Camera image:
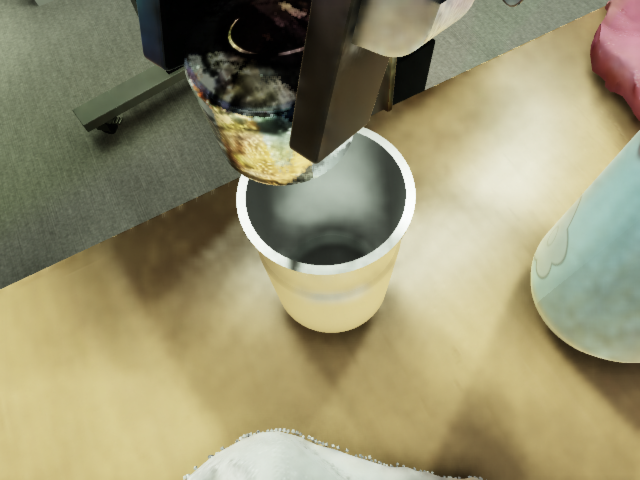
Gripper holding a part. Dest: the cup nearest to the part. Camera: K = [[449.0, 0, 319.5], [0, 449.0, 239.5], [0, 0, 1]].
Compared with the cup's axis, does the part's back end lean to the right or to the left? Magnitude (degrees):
1° left

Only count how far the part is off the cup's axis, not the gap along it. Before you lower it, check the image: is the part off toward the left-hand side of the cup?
Yes

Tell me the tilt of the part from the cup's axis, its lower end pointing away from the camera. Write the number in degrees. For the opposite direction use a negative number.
4

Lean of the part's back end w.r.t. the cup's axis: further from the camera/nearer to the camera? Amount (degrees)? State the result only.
4° nearer

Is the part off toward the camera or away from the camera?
away from the camera

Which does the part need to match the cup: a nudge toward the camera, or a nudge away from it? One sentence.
It needs a nudge toward the camera.
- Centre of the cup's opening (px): (325, 192)
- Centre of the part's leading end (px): (285, 125)
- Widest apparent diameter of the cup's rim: 160 px
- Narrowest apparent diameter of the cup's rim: 136 px
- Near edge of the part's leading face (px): (292, 185)
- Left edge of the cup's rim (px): (245, 202)
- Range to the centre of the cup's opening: 14.6 cm
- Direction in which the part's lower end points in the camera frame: [0.06, 0.38, 0.92]
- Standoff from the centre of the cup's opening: 27.7 mm
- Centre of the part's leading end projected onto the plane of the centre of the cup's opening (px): (296, 181)
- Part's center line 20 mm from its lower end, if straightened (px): (275, 68)
